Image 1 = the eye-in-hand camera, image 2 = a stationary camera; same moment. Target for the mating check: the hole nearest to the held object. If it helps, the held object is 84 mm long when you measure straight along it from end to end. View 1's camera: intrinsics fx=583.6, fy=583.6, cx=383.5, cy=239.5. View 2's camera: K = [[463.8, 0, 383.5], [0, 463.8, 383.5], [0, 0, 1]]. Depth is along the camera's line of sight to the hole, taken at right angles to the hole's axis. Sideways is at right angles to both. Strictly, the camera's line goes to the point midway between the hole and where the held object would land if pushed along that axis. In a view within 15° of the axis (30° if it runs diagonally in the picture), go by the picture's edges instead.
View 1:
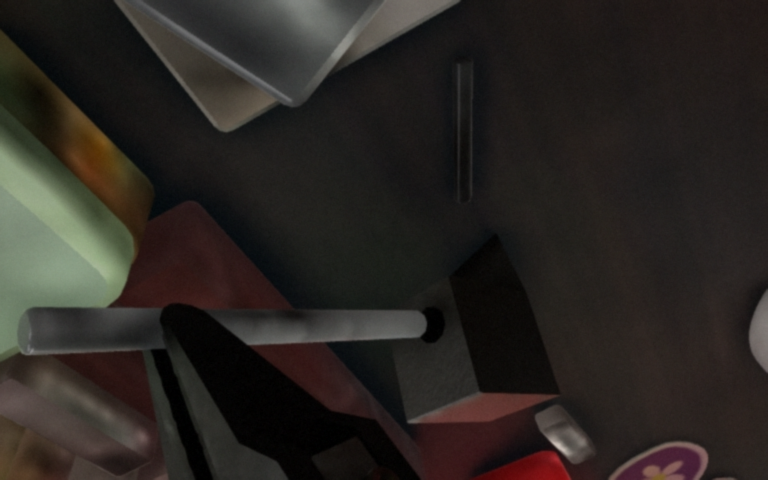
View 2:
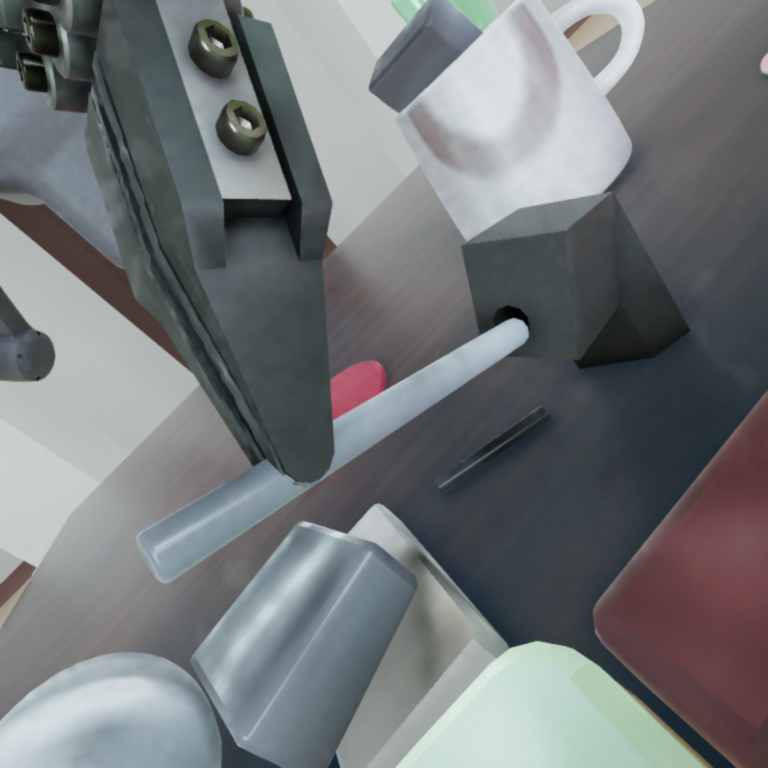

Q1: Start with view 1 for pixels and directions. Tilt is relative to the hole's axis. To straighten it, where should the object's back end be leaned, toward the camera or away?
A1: It should be leaned away from the camera.
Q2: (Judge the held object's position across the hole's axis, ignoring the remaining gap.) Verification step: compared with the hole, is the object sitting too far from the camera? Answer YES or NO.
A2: YES
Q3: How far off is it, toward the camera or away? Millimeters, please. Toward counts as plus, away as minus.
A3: -2.4 mm
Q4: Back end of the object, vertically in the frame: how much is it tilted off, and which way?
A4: 5°, down
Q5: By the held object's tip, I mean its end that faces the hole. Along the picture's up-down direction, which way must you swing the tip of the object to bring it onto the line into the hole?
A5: Downward
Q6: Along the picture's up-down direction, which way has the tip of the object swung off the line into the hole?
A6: Upward
